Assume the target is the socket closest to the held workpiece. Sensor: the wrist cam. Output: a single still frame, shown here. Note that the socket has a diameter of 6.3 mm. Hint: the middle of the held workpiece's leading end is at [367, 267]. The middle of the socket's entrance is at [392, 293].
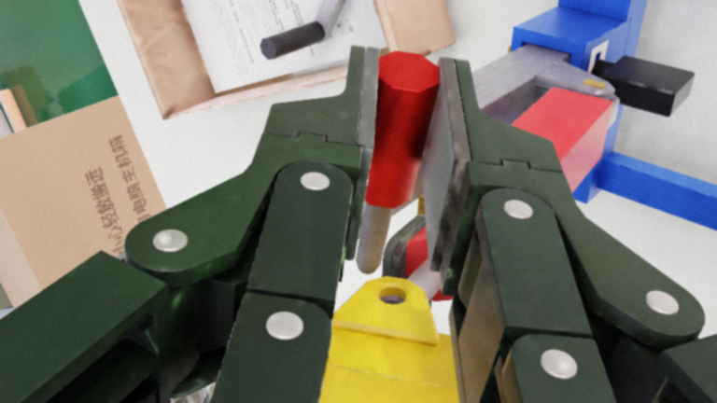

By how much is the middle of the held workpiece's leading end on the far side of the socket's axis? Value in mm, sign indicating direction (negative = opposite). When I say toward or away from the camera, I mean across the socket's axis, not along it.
6.5

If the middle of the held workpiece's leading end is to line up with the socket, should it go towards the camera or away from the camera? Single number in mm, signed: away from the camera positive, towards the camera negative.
-6.5

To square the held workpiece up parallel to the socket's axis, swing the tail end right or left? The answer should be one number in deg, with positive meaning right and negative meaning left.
-6

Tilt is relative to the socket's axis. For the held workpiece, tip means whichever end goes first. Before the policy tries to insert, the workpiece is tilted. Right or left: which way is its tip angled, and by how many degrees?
Left, 6 degrees

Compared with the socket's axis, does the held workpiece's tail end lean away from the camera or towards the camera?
towards

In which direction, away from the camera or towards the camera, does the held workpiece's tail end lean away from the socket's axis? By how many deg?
towards, 14°

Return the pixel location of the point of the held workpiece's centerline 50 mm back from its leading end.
[402, 96]

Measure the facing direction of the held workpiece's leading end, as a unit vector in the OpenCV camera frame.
[-0.12, 0.70, 0.70]

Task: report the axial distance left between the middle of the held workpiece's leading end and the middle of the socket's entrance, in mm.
2.4 mm

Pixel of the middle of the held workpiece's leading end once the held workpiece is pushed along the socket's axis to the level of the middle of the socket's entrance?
[366, 275]

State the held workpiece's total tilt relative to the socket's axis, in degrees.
15°
